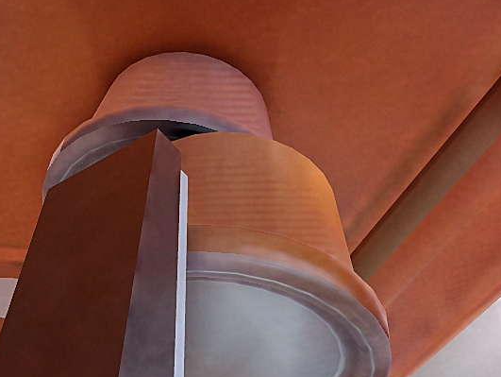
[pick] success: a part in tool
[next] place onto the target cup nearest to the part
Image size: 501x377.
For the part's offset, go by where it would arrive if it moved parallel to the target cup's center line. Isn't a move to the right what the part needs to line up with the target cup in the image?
No
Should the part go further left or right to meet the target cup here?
left
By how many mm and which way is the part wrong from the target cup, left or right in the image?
9.1 mm right
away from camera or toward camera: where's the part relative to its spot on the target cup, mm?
toward camera, 8.7 mm
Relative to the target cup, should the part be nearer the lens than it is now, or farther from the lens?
Farther
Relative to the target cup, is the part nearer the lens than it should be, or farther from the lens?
Nearer
